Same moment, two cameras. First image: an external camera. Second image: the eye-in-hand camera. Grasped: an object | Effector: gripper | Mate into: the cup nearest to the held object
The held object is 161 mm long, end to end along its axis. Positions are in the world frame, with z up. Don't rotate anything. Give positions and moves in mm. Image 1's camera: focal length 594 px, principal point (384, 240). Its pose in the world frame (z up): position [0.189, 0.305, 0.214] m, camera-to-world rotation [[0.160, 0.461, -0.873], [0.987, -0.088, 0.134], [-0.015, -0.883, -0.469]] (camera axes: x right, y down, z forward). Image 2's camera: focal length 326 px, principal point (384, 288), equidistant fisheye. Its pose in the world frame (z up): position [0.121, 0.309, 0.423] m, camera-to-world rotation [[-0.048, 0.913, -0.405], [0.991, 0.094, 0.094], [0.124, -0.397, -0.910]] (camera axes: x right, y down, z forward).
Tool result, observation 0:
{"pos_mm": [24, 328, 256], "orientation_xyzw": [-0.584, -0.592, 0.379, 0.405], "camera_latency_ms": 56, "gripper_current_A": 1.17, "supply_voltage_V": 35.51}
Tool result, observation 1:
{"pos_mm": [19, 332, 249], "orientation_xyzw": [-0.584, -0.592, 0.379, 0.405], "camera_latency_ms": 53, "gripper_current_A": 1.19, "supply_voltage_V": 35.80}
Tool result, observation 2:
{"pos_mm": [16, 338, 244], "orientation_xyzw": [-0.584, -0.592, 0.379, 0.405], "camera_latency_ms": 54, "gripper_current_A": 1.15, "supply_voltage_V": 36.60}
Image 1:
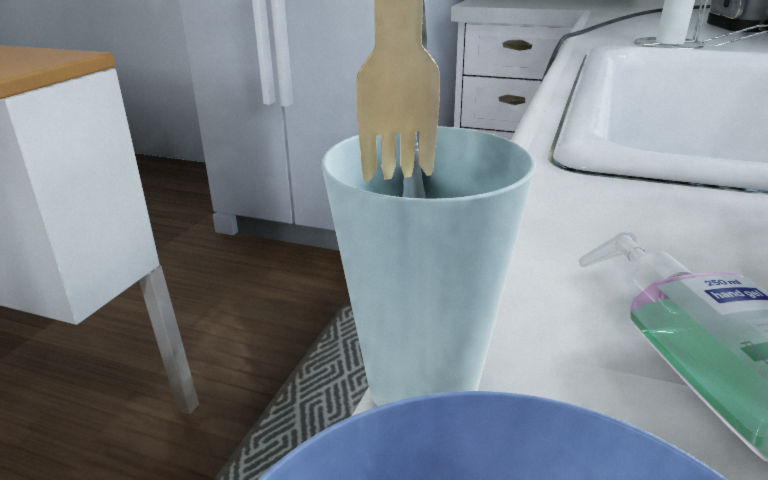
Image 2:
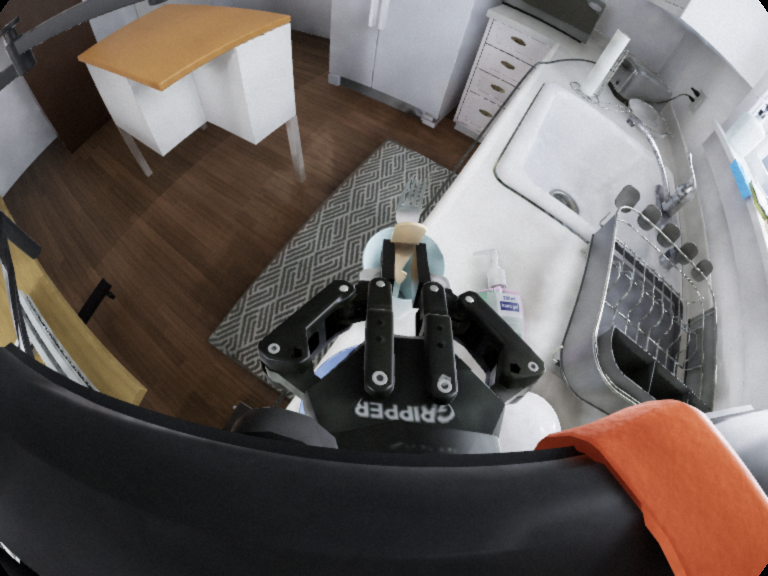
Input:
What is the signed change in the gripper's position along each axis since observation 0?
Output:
[-8, 10, -12]
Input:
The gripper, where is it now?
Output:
[16, 338, 244]
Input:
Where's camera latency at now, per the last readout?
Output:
54 ms
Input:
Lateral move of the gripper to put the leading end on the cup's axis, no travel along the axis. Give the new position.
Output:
[-11, 356, 244]
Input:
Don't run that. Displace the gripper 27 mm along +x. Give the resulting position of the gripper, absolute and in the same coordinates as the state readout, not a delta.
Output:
[43, 338, 244]
